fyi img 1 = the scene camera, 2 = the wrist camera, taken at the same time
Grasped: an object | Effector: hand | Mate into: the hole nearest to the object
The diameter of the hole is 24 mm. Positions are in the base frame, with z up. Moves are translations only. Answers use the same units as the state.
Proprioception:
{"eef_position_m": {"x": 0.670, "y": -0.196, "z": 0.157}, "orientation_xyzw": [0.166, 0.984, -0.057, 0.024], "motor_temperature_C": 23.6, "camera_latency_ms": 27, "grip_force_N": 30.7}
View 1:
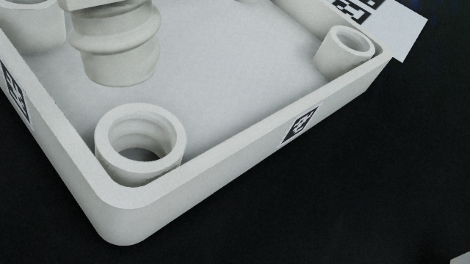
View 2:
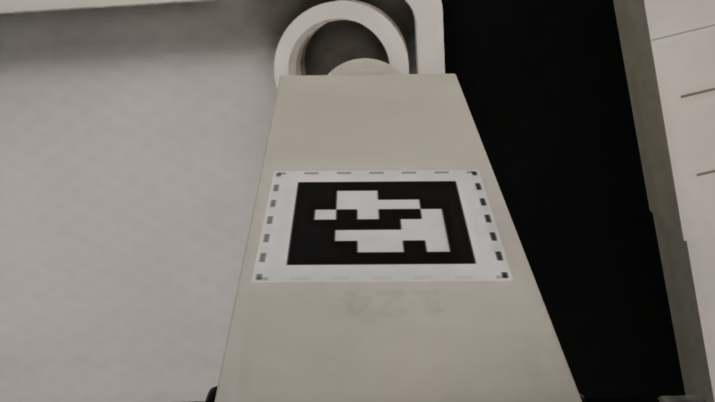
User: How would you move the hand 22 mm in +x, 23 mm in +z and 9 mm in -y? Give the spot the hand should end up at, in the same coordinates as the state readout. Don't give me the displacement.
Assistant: {"x": 0.692, "y": -0.205, "z": 0.180}
